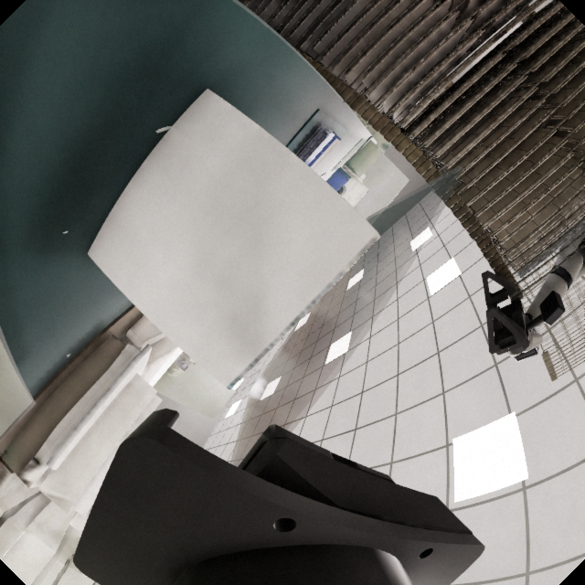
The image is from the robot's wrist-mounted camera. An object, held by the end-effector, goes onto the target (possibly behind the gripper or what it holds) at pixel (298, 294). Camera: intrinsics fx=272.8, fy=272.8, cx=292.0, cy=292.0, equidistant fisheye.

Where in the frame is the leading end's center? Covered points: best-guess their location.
[316, 324]

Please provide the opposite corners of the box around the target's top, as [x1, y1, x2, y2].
[228, 233, 382, 392]

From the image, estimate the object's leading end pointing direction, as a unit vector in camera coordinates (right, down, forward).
[-0.83, -0.55, -0.07]

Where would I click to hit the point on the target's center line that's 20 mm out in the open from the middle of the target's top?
[317, 311]

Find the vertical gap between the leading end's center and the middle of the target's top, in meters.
0.0237 m

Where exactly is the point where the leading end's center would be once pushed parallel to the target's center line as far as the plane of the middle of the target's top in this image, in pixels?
[293, 303]

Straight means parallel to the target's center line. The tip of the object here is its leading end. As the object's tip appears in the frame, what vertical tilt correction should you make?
Tip tilted up

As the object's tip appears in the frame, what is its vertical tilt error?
Tip tilted down

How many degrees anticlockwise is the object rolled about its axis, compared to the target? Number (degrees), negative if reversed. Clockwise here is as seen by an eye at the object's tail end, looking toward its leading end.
-7

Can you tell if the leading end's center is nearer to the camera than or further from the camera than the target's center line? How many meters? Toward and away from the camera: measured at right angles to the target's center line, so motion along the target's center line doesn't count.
Can't tell exactly from this view: somewhere between 0.0150 m nearer and 0.0050 m further. A closer look or another angle would help.

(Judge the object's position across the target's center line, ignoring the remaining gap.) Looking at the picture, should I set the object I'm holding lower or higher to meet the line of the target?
higher

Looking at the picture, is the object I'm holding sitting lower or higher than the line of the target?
lower

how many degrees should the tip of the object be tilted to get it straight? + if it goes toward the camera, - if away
+4°

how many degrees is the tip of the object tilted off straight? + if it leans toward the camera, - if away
-4°

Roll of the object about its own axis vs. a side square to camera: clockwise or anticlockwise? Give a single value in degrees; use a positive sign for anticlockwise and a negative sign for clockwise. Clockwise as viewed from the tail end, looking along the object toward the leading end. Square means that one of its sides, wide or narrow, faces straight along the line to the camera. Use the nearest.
7
